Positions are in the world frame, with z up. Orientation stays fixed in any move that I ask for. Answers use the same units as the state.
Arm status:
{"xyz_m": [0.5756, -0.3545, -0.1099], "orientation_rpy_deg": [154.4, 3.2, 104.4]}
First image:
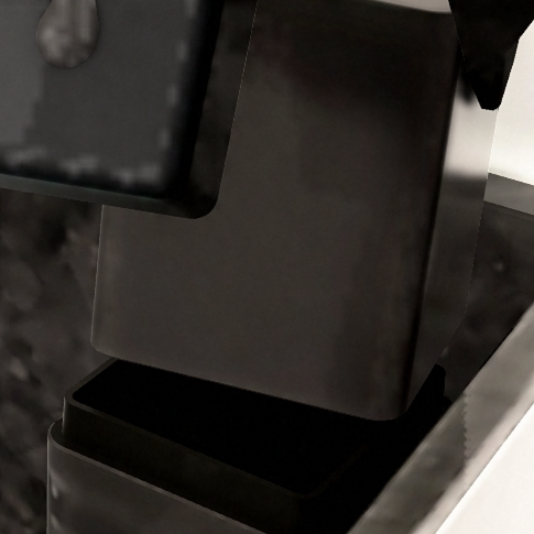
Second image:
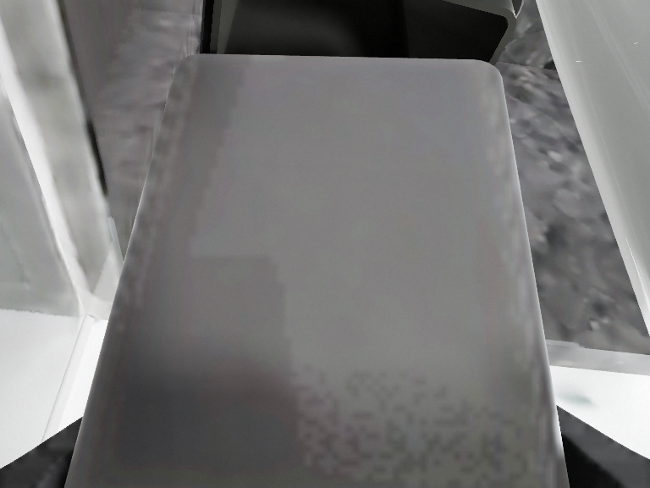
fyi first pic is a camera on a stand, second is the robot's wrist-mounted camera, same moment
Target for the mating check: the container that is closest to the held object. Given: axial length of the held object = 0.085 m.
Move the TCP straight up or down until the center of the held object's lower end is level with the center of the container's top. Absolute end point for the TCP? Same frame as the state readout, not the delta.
[0.5756, -0.3545, -0.1152]
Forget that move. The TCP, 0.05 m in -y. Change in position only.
[0.0000, -0.0500, 0.0000]
